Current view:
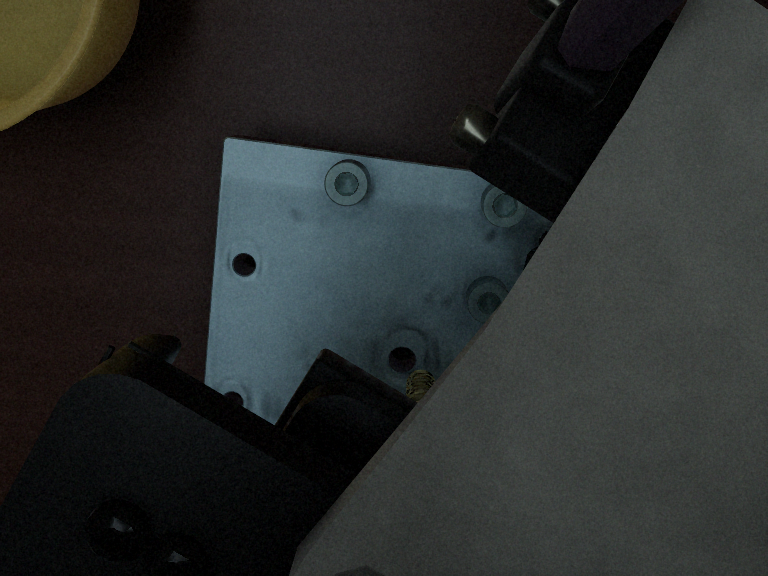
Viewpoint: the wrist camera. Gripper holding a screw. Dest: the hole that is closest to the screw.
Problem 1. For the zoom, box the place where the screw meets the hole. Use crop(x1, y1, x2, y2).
crop(370, 280, 500, 410)
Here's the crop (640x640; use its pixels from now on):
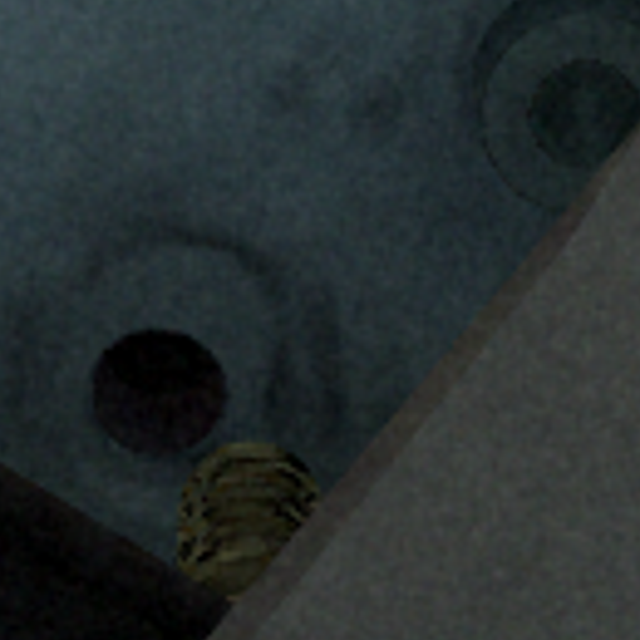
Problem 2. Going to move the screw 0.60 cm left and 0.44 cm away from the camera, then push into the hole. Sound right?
Yes. It's already straight, so go ahead.
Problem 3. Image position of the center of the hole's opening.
(157, 396)
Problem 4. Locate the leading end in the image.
(257, 498)
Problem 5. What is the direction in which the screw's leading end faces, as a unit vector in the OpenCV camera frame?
[0.06, -0.23, 0.97]
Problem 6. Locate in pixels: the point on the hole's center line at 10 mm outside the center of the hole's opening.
(152, 450)
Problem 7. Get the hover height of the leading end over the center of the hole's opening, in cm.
2.92 cm
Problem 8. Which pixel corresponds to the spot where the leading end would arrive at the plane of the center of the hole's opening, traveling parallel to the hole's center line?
(258, 332)
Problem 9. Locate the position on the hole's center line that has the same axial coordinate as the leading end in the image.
(142, 568)
